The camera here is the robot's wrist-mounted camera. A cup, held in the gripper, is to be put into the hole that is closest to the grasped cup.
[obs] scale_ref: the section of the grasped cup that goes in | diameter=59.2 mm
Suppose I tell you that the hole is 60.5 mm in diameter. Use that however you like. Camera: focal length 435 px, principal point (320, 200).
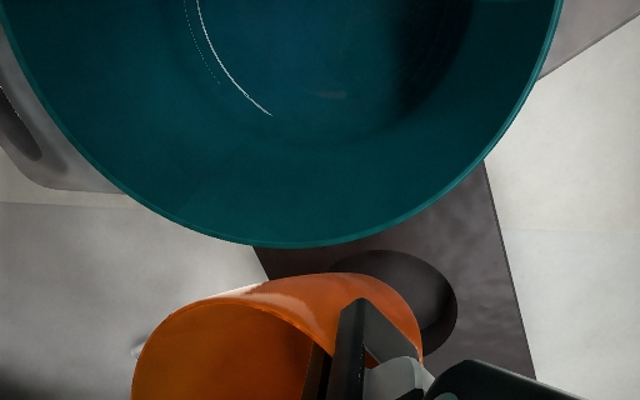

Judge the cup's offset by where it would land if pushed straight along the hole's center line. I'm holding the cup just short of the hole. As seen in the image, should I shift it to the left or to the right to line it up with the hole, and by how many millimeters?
To the right, 9.2 mm

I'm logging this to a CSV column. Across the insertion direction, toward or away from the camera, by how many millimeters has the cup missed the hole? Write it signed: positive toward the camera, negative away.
-4.1

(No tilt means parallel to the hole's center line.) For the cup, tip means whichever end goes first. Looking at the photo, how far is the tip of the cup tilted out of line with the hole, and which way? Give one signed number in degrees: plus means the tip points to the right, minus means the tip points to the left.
18°

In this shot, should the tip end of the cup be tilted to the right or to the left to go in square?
It should be tilted to the left.

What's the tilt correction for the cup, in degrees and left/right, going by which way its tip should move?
18° left

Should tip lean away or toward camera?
toward

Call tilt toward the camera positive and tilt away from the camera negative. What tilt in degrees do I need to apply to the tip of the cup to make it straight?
+19°
